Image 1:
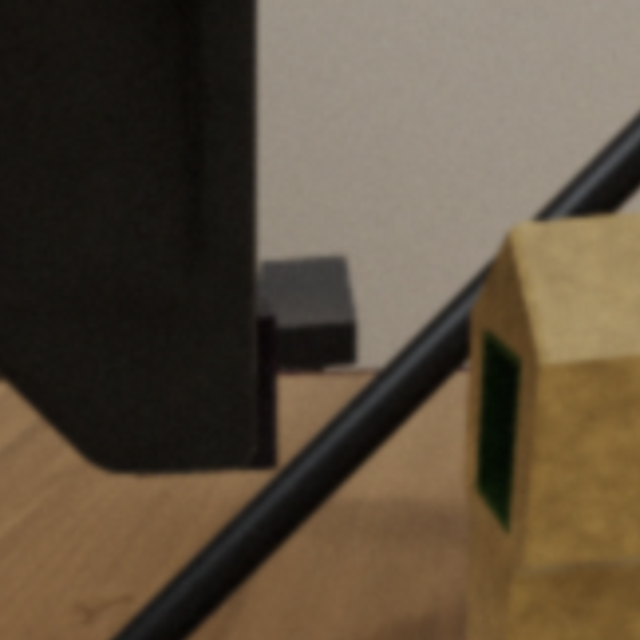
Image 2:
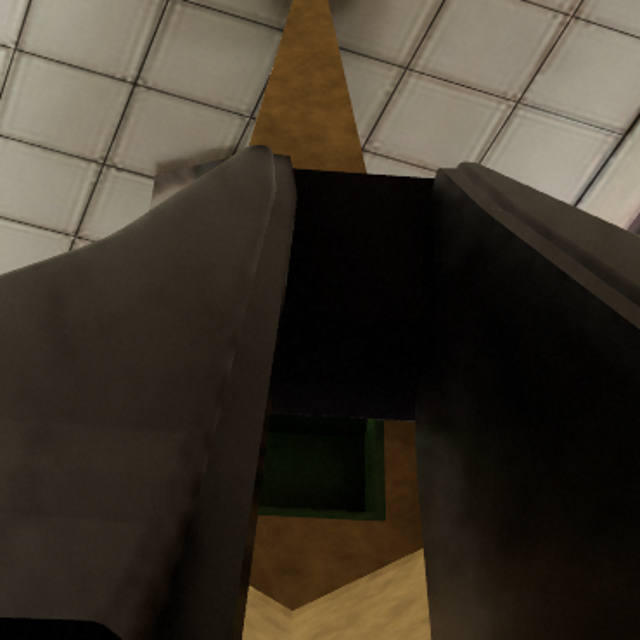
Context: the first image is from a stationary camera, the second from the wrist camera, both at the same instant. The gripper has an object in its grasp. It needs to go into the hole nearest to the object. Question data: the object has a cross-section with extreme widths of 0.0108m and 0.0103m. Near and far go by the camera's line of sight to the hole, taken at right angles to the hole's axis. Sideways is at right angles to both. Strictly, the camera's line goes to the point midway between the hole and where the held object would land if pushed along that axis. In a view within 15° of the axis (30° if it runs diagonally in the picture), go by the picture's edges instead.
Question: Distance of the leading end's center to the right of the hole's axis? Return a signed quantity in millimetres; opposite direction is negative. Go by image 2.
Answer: +2

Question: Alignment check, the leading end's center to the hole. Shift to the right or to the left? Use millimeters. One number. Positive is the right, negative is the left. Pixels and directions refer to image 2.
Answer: -2

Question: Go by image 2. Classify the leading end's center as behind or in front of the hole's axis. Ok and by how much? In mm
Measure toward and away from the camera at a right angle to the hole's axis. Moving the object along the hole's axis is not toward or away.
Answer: In front, 5 mm

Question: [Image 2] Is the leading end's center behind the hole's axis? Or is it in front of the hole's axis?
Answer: In front

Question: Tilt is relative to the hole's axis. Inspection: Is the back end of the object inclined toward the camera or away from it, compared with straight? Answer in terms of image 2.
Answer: The back end is inclined 2.0° toward the camera.

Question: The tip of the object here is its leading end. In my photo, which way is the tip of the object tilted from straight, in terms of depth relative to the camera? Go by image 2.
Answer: Away from the camera
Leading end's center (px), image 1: x=273, y=380
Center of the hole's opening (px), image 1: x=496, y=430
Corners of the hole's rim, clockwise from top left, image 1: x=485, y=337, x=518, y=367, x=507, y=524, x=477, y=482
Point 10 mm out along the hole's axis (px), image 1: x=371, y=441
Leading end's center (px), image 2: x=339, y=349
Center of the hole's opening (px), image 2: x=297, y=443
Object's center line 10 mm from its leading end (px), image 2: x=356, y=249
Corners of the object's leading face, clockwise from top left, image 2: x=258, y=280, x=421, y=290, x=426, y=423, x=251, y=413
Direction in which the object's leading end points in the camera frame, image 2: [-0.11, 0.71, 0.69]
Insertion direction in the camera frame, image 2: [-0.11, 0.74, 0.67]
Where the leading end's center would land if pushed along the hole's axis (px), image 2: x=316, y=500
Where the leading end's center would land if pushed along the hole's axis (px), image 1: x=496, y=359
